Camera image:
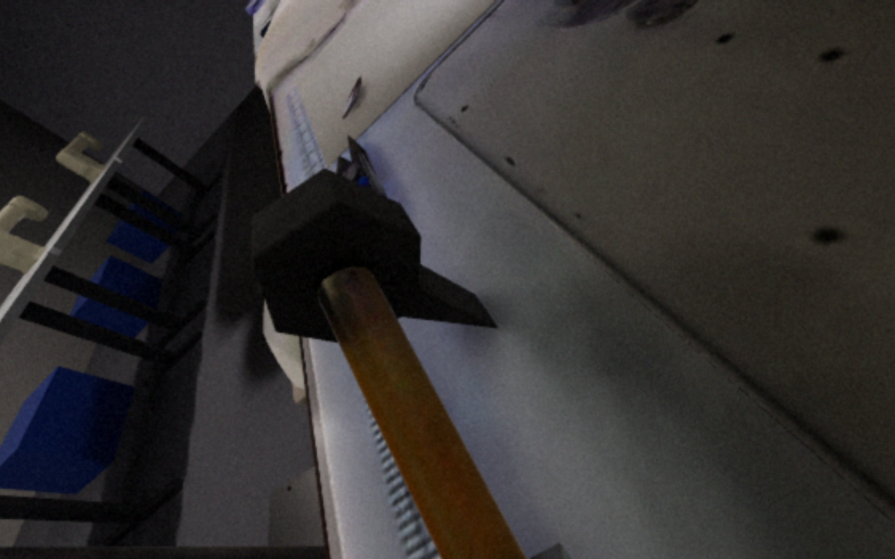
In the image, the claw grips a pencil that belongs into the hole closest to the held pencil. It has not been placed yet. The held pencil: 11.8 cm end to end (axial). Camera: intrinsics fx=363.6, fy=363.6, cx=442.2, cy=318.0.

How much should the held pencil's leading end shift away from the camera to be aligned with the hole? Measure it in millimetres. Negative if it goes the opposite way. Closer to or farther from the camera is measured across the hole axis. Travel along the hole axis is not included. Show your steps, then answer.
Leading end at (343, 282), hole at (347, 286)
Gap along the axis ≈ 4.1 mm
Pushed straight in, it lands at (340, 271)
Its miss has a component of 16.8 px closer to the camera
Scale that way ≈ 3.89 px/mm
Offset = 16.8 / 3.89 = 4.3 mm
So: 4.3
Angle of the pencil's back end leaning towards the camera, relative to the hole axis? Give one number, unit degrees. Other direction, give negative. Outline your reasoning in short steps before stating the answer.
If it were straight, the pencil would be seen about 37° from end-on
It's seen about 55° from end-on
Its back end leans 55 - 37 = 18° farther from the camera, so its leading end points closer to the camera
So: -18
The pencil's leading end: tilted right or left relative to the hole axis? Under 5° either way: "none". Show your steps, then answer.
Leading end at (343, 282)
30 mm back along its center line: (412, 417)
If it were straight, that would be at (379, 405)
The difference has a component of 29.7 px right
At about 6.61 px/mm, that's 29.7 / 6.61 = 4.5 mm
Its back end leans asin(4.5 / 30) = 9° that way, so its leading end points left
So: left
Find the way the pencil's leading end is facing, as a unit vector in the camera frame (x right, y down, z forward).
[-0.49, -0.78, 0.39]
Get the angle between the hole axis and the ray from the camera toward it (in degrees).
38
